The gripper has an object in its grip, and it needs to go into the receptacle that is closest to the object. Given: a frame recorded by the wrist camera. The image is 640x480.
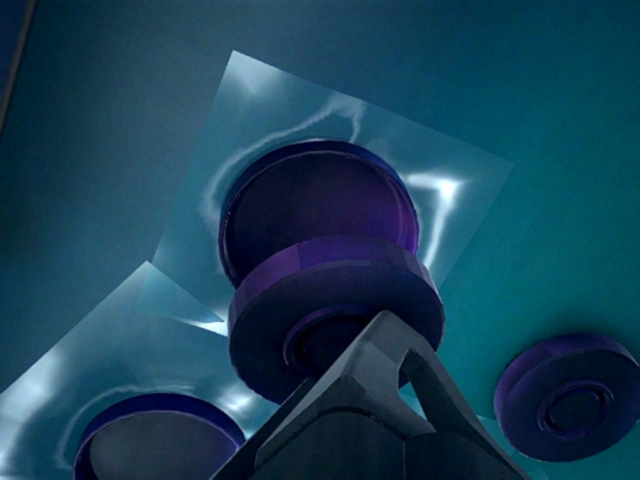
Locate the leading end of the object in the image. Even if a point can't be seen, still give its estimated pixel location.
(331, 310)
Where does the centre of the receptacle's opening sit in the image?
(319, 244)
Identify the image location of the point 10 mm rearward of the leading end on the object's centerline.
(338, 338)
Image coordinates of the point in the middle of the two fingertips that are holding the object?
(365, 360)
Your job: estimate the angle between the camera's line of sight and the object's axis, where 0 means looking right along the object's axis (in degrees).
46°
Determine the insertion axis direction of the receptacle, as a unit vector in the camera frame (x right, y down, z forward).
[-0.09, -0.49, 0.87]
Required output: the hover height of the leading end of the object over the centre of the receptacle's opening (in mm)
36 mm
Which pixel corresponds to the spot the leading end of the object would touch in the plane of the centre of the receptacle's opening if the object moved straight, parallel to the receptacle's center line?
(320, 244)
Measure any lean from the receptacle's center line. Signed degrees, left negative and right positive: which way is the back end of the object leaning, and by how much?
+2°
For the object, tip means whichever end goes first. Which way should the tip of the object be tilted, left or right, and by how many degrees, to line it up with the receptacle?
Right, 2 degrees
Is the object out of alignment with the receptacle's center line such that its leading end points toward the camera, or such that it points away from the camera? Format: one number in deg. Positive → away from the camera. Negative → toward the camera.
-11
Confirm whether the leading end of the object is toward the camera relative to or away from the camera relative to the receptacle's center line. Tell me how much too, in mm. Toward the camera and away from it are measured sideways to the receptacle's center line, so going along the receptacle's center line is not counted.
0 mm
